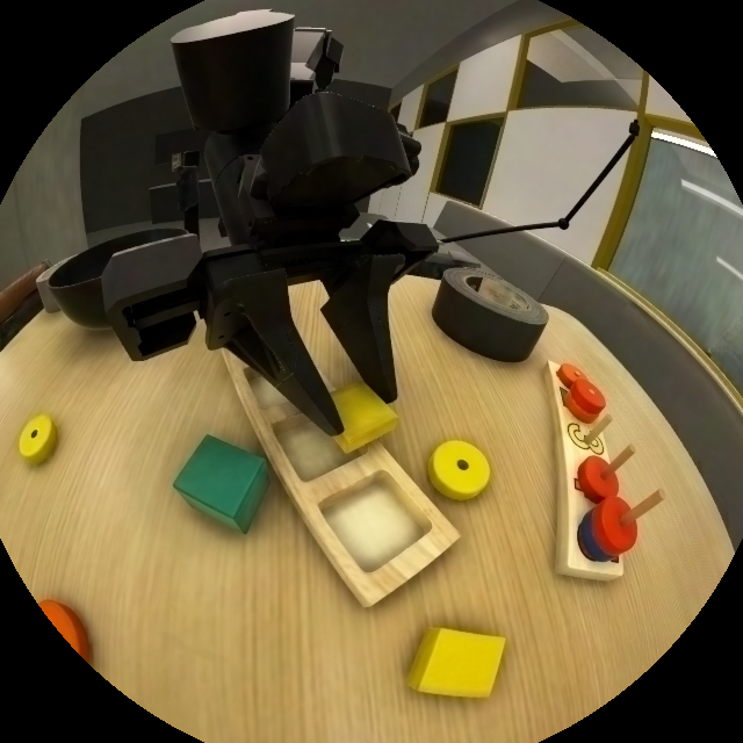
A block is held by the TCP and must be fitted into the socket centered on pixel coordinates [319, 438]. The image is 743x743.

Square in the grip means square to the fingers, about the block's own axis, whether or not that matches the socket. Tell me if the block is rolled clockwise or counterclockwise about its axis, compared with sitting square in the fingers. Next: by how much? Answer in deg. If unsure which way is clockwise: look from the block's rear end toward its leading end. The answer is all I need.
clockwise, 6°

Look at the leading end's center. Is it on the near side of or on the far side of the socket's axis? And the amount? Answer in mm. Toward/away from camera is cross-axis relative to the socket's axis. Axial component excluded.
far side, 10.3 mm

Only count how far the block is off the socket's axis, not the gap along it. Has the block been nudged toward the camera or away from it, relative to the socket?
Away from it

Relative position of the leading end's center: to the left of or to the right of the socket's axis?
right

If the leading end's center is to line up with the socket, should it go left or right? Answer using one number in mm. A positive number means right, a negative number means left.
-16.8

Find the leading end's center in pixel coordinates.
(353, 420)

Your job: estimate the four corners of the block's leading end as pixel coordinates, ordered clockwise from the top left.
(312, 411), (359, 392), (394, 429), (345, 455)

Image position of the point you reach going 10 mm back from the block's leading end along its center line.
(356, 408)

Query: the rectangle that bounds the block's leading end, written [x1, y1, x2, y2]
[312, 392, 394, 455]

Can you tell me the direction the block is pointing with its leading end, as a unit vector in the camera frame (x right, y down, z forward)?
[-0.18, 0.76, 0.63]

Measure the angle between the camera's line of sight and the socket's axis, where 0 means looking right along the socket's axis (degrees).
35°

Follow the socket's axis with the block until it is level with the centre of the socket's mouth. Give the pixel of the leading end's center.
(352, 427)

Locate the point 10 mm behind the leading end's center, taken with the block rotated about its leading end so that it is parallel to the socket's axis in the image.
(356, 408)
